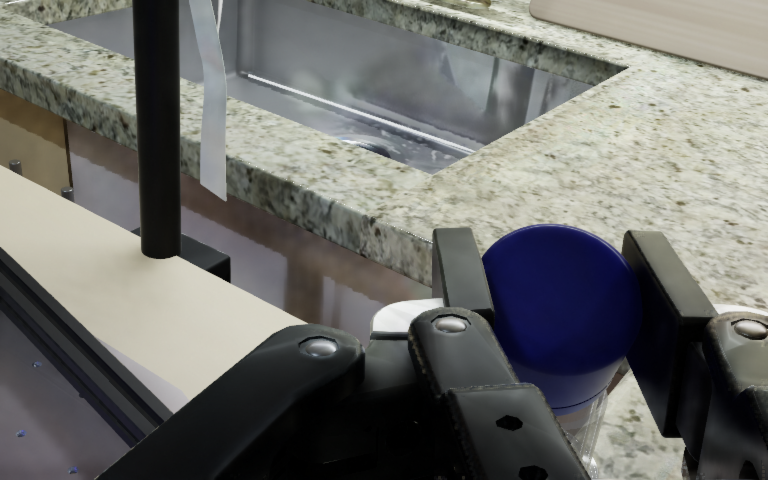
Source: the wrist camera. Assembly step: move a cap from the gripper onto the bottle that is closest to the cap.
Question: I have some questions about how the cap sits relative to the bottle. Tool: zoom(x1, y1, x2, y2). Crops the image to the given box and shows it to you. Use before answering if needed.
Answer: zoom(350, 180, 650, 480)
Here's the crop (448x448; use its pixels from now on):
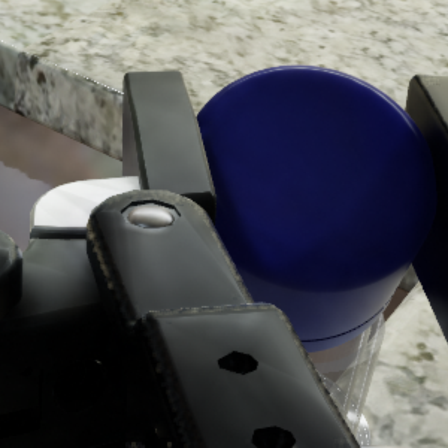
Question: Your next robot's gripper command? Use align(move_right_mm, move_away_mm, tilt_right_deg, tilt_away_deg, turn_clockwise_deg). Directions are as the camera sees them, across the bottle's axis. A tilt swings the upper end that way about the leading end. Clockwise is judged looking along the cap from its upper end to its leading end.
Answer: align(2.3, -1.7, -4, 27, 0)
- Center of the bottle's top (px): [288, 307]
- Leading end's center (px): [283, 245]
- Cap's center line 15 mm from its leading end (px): [303, 190]
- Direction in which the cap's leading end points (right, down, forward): [-0.01, 0.55, 0.84]
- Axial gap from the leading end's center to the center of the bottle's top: 8.3 mm
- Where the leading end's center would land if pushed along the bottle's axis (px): [272, 296]
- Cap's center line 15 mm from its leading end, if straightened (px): [303, 148]
